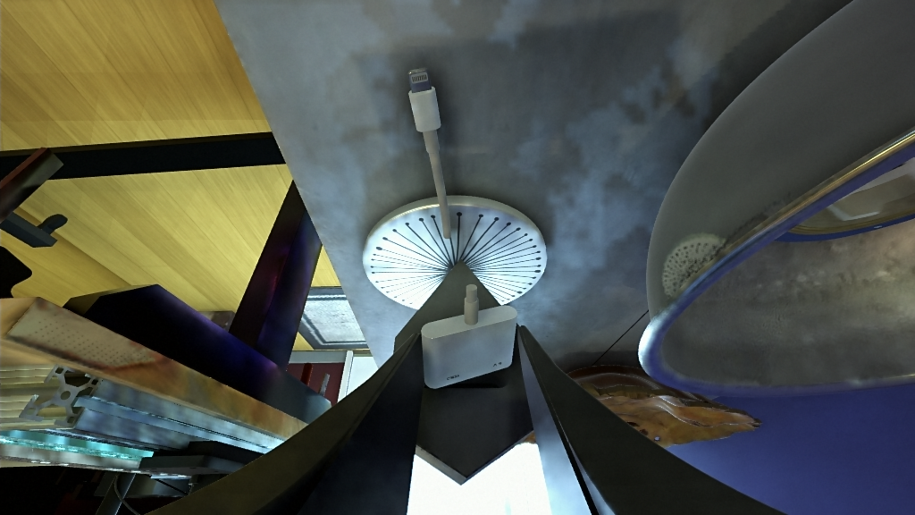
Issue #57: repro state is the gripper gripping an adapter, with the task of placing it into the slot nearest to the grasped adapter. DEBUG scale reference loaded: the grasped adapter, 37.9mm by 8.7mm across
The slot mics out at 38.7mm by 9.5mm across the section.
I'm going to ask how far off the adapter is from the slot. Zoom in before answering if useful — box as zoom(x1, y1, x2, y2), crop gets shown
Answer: zoom(410, 260, 570, 420)
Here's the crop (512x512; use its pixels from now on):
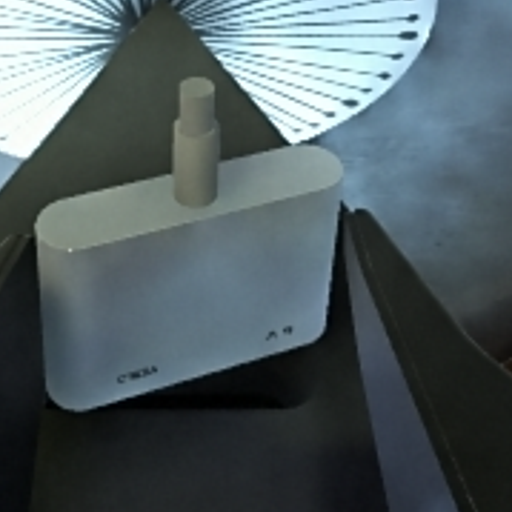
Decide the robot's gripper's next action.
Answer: Tilt the adapter's tail end 5.7° right and 22.1° to the near side, pivoting on its leading end. Turn it 18.9° clockwise, as seen from its tail end. Move the adapter 1.7 mm left and 1.0 mm to the near side. Then slide it straight in.
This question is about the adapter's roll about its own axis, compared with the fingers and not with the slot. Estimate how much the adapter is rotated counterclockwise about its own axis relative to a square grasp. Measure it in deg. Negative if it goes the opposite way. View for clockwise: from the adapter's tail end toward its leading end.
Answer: 22.6
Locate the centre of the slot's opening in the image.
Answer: [172, 372]
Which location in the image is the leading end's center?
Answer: [189, 350]
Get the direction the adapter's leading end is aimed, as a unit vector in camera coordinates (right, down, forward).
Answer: [-0.01, 0.87, 0.49]
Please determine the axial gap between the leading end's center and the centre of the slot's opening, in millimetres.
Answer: 6.7
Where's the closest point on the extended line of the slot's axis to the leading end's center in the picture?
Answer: [175, 355]
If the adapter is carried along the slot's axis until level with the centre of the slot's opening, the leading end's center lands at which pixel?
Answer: [186, 367]
